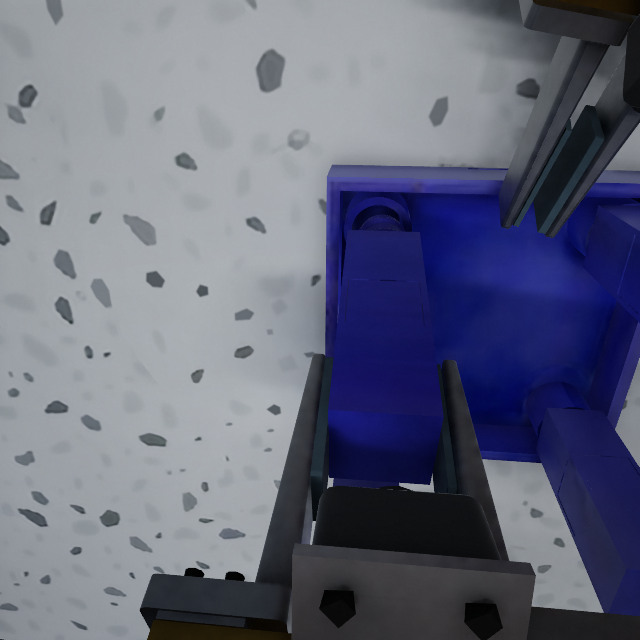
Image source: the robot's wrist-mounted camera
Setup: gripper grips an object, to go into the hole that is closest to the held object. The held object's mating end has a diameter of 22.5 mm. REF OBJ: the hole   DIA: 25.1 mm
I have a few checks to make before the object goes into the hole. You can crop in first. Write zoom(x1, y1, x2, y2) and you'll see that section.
zoom(300, 180, 450, 330)
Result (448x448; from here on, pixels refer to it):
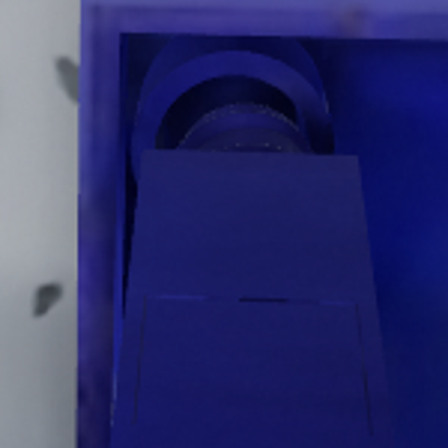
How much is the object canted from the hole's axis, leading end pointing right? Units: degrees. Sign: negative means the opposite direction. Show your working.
Leading end at [243, 160]
50 mm back along its center line: [243, 341]
If it were straight, that would be at [247, 277]
The difference has a component of 5.0 px left
At about 7.72 px/mm, that's 5.0 / 7.72 = 0.6 mm
Its back end leans asin(0.6 / 50) = 1° that way, so its leading end points right
Answer: 1
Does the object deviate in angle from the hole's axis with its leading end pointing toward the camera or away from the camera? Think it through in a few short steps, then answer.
If it were straight, the object would be seen about 17° from end-on
It's seen about 28° from end-on
Its back end leans 28 - 17 = 11° away from the camera, so its leading end points toward the camera
Answer: toward
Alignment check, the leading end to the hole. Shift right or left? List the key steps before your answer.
Leading end at [243, 160], hole at [231, 152]
Gap along the axis ≈ 4.8 mm
Pushed straight in, it lands at [243, 151]
Its miss has a component of 11.2 px right
Scale that way ≈ 6.24 px/mm
Offset = 11.2 / 6.24 = 1.8 mm
Answer: left
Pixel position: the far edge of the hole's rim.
[233, 226]
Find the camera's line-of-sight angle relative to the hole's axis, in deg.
17
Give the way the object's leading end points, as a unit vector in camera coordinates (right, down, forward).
[0.09, -0.61, 0.79]
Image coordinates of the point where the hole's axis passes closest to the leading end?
[231, 161]
